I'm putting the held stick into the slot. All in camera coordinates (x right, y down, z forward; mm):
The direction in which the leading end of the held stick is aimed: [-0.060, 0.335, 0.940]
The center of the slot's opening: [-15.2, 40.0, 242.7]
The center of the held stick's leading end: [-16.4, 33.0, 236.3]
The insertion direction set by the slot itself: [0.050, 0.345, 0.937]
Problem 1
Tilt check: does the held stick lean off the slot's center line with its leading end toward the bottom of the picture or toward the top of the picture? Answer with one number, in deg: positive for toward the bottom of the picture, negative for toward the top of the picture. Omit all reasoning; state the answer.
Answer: -0.6
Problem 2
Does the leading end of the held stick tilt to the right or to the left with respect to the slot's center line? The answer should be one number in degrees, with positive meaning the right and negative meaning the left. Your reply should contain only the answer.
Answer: -6.3
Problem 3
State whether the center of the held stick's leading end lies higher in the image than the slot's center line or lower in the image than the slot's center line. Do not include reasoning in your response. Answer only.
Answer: higher
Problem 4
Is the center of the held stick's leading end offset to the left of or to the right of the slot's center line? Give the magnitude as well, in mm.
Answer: 1 mm left
